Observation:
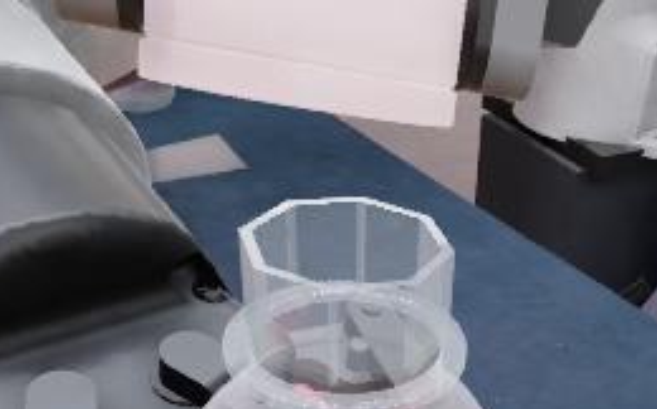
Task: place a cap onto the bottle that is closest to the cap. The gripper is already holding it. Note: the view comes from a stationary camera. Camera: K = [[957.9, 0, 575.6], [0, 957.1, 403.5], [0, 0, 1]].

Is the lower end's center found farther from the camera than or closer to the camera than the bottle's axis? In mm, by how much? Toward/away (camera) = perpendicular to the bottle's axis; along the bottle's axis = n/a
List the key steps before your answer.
Lower end at [302, 101], bottle at [348, 239]
Gap along the axis ≈ 19.9 mm
Pushed straight on, it lands at [308, 267]
Its miss has a component of 28.4 px closer to the camera
Scale that way ≈ 3.82 px/mm
Offset = 28.4 / 3.82 = 7.4 mm
=> 7.4 mm closer
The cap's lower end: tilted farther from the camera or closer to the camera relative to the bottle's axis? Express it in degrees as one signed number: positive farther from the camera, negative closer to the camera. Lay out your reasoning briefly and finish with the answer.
If it were straight, the cap would be seen about 71° from end-on
It's seen about 88° from end-on
Its upper end leans 88 - 71 = 17° farther from the camera, so its lower end points closer to the camera
=> -17
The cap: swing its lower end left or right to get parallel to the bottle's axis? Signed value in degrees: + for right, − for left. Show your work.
Lower end at [302, 101]
10 mm back along its center line: [310, 2]
If it were straight, that would be at [299, 3]
The difference has a component of 11.0 px right
At about 10.2 px/mm, that's 11.0 / 10.2 = 1.1 mm
Its upper end leans asin(1.1 / 10) = 6° that way, so its lower end points left
=> 6
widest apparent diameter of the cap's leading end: 319 px
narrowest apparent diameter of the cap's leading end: 11 px
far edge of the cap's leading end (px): [300, 96]
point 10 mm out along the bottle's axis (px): [347, 164]
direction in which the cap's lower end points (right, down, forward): [-0.17, 0.94, 0.29]
